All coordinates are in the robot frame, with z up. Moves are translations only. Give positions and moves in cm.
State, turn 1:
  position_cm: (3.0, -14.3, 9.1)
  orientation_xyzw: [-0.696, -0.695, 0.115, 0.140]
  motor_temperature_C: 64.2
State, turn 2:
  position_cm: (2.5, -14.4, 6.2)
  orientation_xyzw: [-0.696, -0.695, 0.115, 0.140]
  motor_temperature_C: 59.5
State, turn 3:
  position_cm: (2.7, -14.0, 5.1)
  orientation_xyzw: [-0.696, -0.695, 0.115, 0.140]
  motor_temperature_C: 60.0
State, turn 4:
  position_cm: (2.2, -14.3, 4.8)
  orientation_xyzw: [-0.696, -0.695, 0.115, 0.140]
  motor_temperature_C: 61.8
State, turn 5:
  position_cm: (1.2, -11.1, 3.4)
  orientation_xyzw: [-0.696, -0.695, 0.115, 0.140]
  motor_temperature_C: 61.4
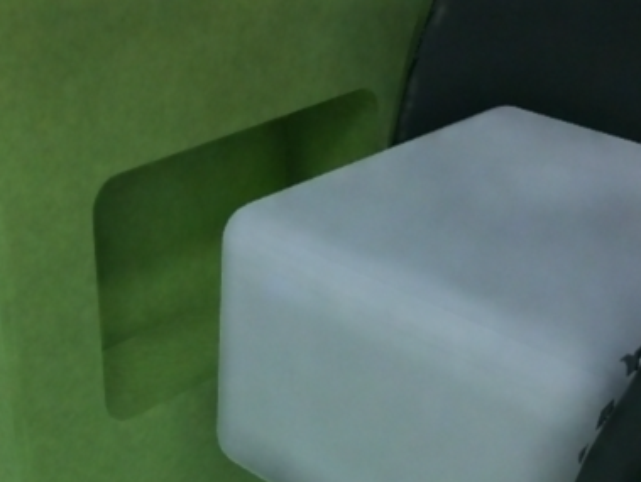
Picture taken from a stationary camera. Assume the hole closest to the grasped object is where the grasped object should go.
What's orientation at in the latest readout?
[-0.696, -0.695, 0.115, 0.140]

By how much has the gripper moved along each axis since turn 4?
(-1.0, 3.2, -1.4)

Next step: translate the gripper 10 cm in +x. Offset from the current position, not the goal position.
(10.0, 0.0, 0.0)
